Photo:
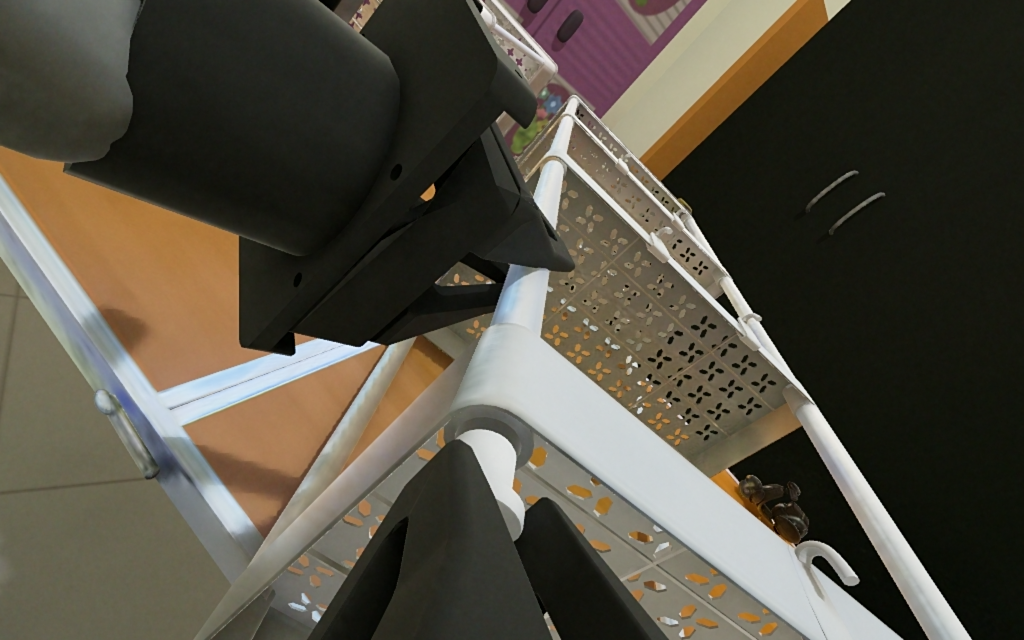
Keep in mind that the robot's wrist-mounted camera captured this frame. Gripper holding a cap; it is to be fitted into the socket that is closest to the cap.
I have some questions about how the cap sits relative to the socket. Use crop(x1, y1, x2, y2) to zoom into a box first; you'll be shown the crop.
crop(410, 360, 540, 490)
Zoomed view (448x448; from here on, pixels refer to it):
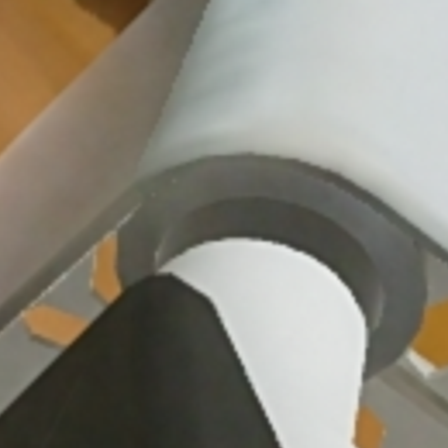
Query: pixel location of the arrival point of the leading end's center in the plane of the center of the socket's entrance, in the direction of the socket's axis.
(265, 278)
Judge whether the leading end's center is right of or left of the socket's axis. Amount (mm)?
Left, 0.3 mm
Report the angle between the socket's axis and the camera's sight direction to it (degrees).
46 degrees
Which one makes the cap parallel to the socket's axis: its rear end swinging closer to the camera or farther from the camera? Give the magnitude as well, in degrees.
Closer, 4 degrees
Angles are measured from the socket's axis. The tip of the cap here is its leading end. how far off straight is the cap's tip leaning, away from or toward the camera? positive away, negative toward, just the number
-4°
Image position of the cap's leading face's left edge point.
(147, 284)
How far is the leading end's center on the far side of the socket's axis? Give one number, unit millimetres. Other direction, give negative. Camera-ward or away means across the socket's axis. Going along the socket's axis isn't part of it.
-0.6
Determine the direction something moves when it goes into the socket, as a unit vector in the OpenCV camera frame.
[0.14, -0.49, 0.86]
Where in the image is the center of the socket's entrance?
(267, 286)
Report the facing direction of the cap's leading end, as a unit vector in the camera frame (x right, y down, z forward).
[0.13, -0.56, 0.82]
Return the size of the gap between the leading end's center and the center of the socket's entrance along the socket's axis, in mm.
2.6 mm
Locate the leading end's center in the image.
(256, 310)
